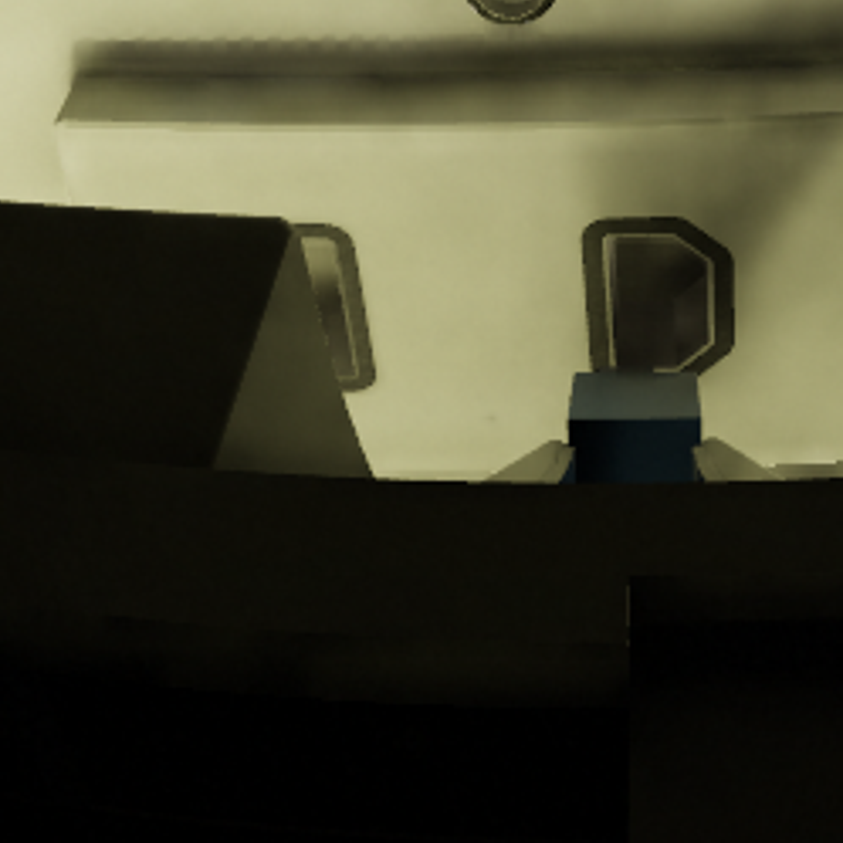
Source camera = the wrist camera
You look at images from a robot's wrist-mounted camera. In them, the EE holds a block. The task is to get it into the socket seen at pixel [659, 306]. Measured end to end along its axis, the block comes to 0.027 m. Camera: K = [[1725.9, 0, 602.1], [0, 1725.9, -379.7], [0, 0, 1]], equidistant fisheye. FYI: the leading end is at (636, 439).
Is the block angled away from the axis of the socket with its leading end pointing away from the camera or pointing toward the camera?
Away

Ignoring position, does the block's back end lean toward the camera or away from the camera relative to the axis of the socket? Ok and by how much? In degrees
Toward, 28 deg

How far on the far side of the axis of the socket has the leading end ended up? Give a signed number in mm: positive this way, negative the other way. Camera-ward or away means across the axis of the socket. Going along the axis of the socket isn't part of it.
13

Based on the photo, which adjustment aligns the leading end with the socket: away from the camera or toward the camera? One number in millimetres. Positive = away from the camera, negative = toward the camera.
-13

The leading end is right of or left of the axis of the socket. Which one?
Left

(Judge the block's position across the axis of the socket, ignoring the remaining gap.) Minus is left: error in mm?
-2 mm

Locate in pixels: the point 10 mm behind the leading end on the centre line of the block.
(636, 468)

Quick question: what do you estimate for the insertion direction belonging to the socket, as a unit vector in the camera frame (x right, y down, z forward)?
[0.02, -0.31, 0.95]

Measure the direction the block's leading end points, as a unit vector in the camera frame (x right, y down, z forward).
[0.02, 0.17, 0.99]

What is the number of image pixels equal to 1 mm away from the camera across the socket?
7.0

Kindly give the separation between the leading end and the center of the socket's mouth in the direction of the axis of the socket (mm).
7 mm

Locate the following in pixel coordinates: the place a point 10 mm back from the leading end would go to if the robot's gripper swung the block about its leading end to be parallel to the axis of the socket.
(635, 507)

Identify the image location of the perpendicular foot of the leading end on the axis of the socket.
(660, 352)

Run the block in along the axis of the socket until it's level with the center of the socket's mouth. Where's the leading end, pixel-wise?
(637, 392)
